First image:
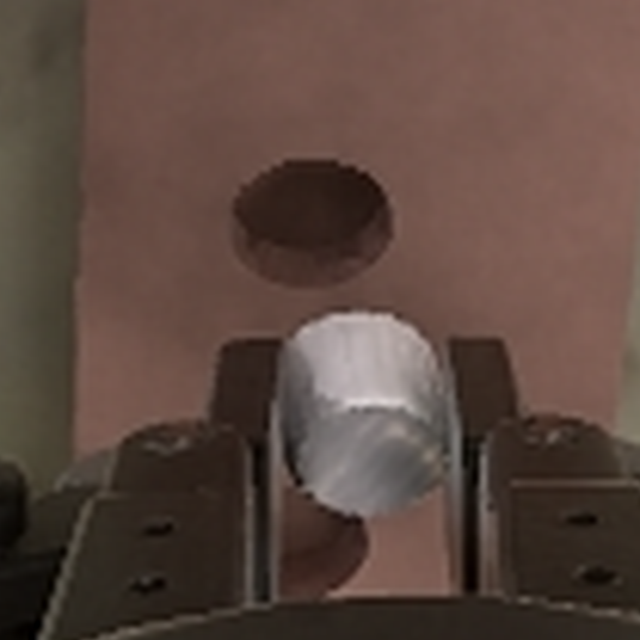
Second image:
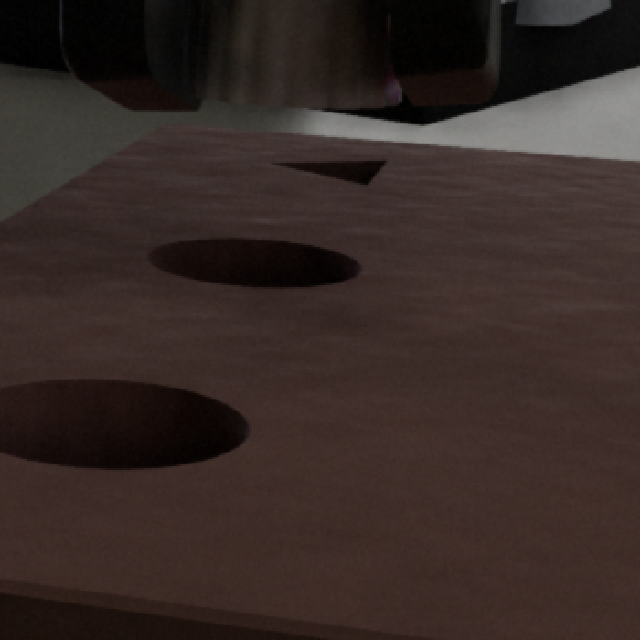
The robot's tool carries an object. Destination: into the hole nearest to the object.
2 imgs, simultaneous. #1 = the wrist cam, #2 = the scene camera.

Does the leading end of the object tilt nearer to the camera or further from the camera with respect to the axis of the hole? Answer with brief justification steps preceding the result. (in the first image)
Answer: If it were straight, the object would be seen about 34° from end-on
It's seen about 31° from end-on
Its rear end leans 34 - 31 = 3° nearer to the camera, so its leading end points further from the camera
Answer: further

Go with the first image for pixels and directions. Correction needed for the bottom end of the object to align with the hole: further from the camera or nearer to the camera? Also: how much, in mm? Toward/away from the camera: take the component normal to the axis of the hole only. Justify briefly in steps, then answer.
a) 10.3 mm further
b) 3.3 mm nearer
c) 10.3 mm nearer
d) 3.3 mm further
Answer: The first image: leading end at (355, 375), hole at (310, 224)
The second image: leading end at (289, 95), hole at (253, 261)
Let g be the gap along the axis, d the offset away from the first image's camera, and s the offset to the right in the first image
s ≈ 2.9 mm
In the first image it looks 17.2 mm out along the axis: 0.48 g + 0.88 d - 0.01 s = 17.2
In the second image it looks 13.9 mm out along the axis: 0.97 g - 0.25 d - 0.01 s = 13.9
Solving: g = 17.0 mm, d = 10.3 mm
Answer: c

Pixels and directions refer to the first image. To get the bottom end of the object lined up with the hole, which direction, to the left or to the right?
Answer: left
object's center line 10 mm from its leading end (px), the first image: (363, 426)
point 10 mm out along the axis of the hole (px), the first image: (315, 266)
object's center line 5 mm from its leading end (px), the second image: (292, 33)
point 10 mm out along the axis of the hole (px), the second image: (257, 155)
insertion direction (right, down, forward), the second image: [-0.04, 0.91, 0.41]
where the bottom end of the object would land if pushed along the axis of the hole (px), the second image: (280, 293)
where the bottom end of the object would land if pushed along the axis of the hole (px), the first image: (343, 296)

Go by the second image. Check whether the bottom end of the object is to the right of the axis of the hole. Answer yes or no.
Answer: yes

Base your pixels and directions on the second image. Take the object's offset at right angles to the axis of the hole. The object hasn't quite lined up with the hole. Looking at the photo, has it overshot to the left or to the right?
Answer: It has overshot to the right.
